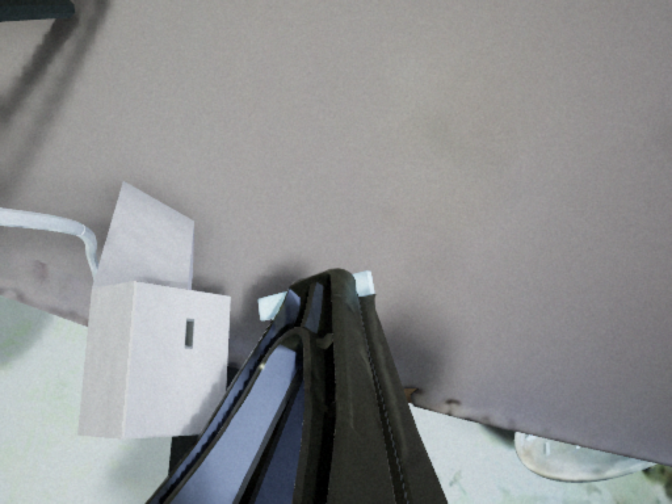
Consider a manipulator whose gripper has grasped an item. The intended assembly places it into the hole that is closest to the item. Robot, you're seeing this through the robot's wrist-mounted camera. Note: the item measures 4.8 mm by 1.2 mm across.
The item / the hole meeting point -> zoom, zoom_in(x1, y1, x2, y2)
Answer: zoom_in(170, 270, 320, 420)
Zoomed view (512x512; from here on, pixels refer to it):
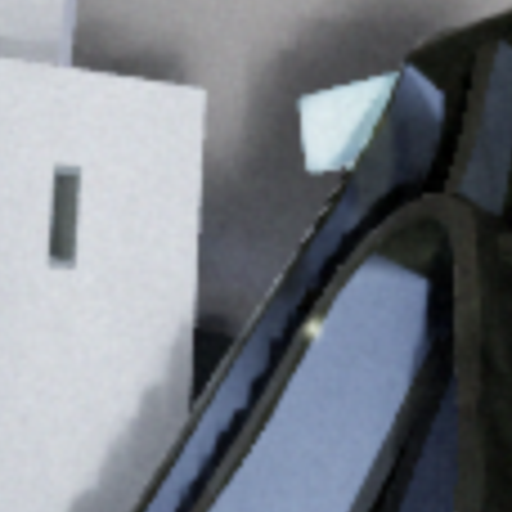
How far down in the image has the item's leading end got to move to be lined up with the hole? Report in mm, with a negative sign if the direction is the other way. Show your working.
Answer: Leading end at [308, 135], hole at [64, 216]
Gap along the axis ≈ 14.0 mm
Pushed straight in, it lands at [162, 151]
Its miss has a component of 55.3 px up in the image
Scale that way ≈ 15.33 px/mm
Offset = 55.3 / 15.33 = 3.6 mm
So: 3.6
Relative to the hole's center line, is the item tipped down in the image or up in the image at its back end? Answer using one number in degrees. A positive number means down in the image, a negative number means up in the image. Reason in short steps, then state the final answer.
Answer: Leading end at [308, 135]
10 mm back along its center line: [414, 107]
If it were straight, that would be at [424, 122]
The difference has a component of 15.6 px up in the image
At about 16.72 px/mm, that's 15.6 / 16.72 = 0.9 mm
Its back end leans asin(0.9 / 10) = 5° that way, so its leading end points down in the image
So: -5
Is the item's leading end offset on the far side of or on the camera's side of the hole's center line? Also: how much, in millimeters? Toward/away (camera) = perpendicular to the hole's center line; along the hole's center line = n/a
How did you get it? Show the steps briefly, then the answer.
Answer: Leading end at [308, 135], hole at [64, 216]
Gap along the axis ≈ 14.0 mm
Pushed straight in, it lands at [162, 151]
Its miss has a component of 102.8 px away from the camera
Scale that way ≈ 12.17 px/mm
Offset = 102.8 / 12.17 = 8.4 mm
So: 8.4 mm to the far side
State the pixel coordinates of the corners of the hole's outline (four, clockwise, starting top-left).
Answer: [55, 172], [78, 175], [73, 259], [49, 258]
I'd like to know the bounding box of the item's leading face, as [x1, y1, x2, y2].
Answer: [298, 97, 319, 172]
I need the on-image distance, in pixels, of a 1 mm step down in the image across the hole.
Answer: 15.8
